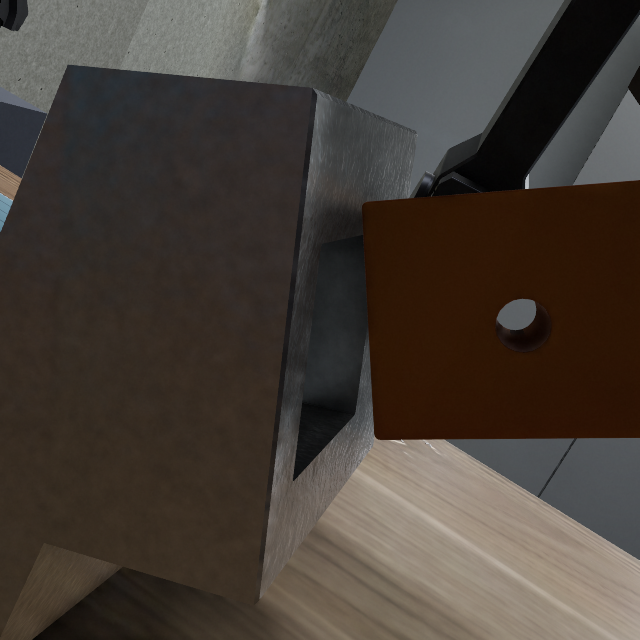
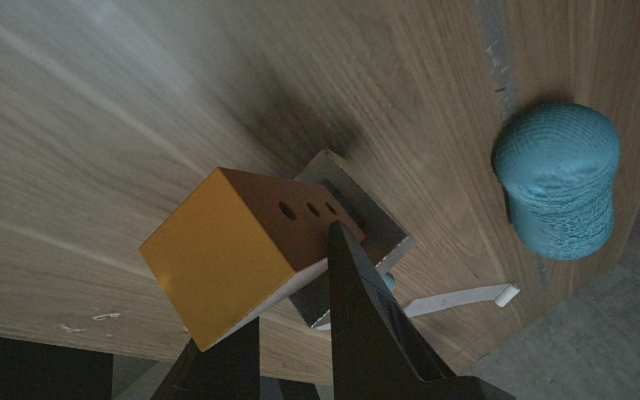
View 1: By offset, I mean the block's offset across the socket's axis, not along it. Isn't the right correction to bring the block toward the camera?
Yes

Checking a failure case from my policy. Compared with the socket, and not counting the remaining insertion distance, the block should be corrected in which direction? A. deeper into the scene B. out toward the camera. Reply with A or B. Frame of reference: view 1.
B

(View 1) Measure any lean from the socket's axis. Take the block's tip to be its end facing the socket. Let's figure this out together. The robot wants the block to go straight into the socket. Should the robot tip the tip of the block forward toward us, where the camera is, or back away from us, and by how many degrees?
Back away from us, 3 degrees.

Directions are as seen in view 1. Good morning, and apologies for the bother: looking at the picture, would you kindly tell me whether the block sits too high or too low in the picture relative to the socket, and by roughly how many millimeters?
Too high, by 6.9 mm

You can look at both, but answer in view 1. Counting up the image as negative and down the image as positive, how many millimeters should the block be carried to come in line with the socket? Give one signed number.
+6.9 mm

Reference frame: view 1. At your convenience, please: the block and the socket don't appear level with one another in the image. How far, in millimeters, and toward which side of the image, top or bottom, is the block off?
Toward the top, 6.9 mm

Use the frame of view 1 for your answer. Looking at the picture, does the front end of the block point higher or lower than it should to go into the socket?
lower

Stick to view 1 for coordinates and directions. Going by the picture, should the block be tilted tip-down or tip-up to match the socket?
tip-up
